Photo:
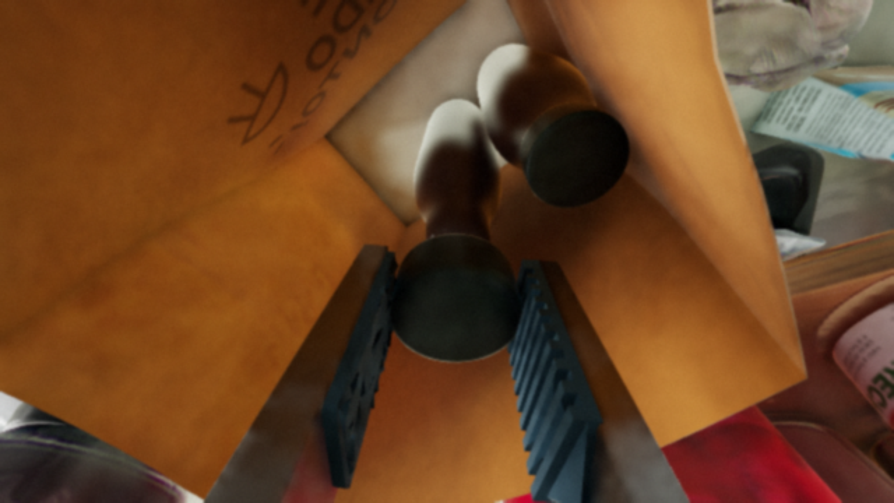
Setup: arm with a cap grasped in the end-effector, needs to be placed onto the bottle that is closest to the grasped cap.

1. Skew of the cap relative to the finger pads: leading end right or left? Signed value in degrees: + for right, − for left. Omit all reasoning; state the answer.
-2
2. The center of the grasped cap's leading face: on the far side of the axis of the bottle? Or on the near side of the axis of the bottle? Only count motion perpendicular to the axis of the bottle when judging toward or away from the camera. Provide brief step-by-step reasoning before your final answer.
Leading end at [455, 281], bottle at [457, 250]
Gap along the axis ≈ 33.9 mm
Pushed straight on, it lands at [456, 219]
Its miss has a component of 31.2 px to the near side
Scale that way ≈ 2.24 px/mm
Offset = 31.2 / 2.24 = 13.9 mm
So: near side
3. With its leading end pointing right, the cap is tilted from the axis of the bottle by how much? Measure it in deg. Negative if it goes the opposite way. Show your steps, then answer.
Leading end at [455, 281]
10 mm back along its center line: [455, 307]
If it were straight, that would be at [455, 308]
The difference has a component of 0.7 px right
At about 4.04 px/mm, that's 0.7 / 4.04 = 0.2 mm
Its tail end leans asin(0.2 / 10) = 1° that way, so its leading end points left
So: -1
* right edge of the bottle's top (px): [485, 251]
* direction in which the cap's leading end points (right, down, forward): [0.01, -0.57, 0.82]
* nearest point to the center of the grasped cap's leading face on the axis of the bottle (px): [457, 316]
